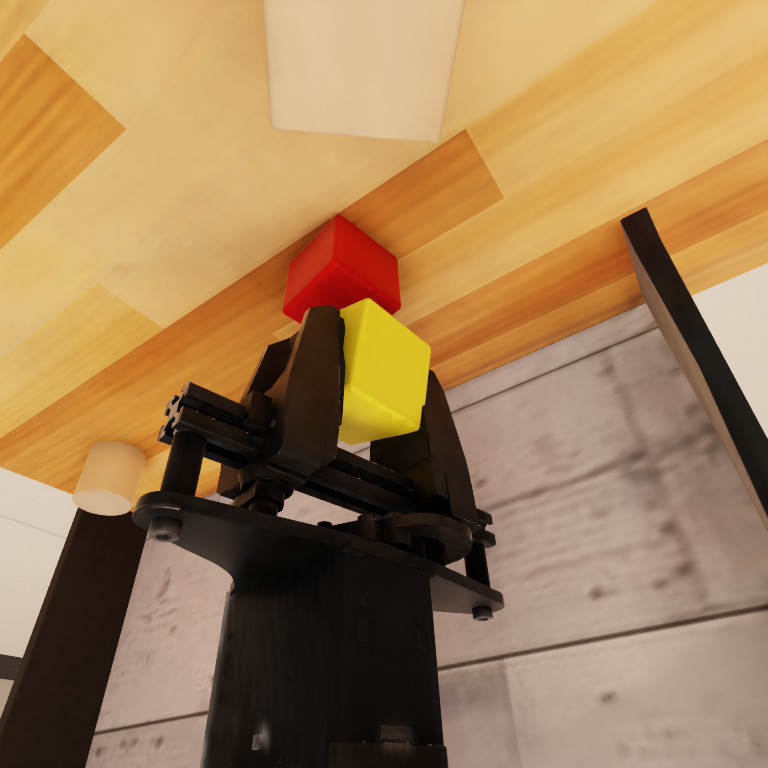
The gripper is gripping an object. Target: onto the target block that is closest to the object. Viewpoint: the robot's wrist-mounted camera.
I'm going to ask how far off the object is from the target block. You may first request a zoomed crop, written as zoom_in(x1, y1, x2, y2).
zoom_in(230, 170, 510, 450)
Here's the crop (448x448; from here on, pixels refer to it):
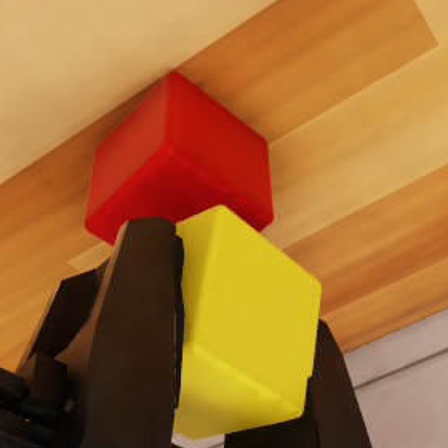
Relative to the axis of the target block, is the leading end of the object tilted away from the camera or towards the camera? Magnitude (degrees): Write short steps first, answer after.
Leading end at (218, 265)
20 mm back along its center line: (201, 356)
If it were straight, that would be at (220, 344)
The difference has a component of 15.2 px away from the camera
At about 3.51 px/mm, that's 15.2 / 3.51 = 4.3 mm
Its rear end leans asin(4.3 / 20) = 12° that way, so its leading end points towards the camera
So: 12° towards
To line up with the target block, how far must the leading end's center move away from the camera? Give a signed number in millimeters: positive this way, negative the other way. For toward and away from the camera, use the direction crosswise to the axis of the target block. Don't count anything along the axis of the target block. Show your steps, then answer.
Leading end at (218, 265), target block at (179, 226)
Gap along the axis ≈ 17.4 mm
Pushed straight on, it lands at (216, 205)
Its miss has a component of 21.2 px towards the camera
Scale that way ≈ 3.61 px/mm
Offset = 21.2 / 3.61 = 5.9 mm
So: 5.9
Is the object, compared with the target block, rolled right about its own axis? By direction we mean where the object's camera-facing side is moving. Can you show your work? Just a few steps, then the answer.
Across its leading end, its midline runs from (163, 225) to (267, 300)
Matched to the target block, that would run from (157, 228) to (272, 298)
So it's rolled about 6° right
So: yes
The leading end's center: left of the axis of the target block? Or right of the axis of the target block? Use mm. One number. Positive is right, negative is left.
7.9
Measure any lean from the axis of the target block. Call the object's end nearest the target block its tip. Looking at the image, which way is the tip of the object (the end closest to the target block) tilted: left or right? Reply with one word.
right
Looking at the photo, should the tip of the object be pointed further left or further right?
It should be pointed further left.
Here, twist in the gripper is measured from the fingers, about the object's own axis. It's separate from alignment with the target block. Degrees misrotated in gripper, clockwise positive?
+6°
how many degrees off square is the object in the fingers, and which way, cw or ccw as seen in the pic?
6° cw
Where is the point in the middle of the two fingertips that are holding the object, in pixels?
(209, 301)
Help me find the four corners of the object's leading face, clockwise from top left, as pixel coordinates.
(111, 248), (221, 199), (324, 281), (215, 317)
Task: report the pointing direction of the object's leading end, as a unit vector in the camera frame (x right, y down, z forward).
[0.13, -0.88, 0.46]
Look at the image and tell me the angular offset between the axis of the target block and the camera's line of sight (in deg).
42
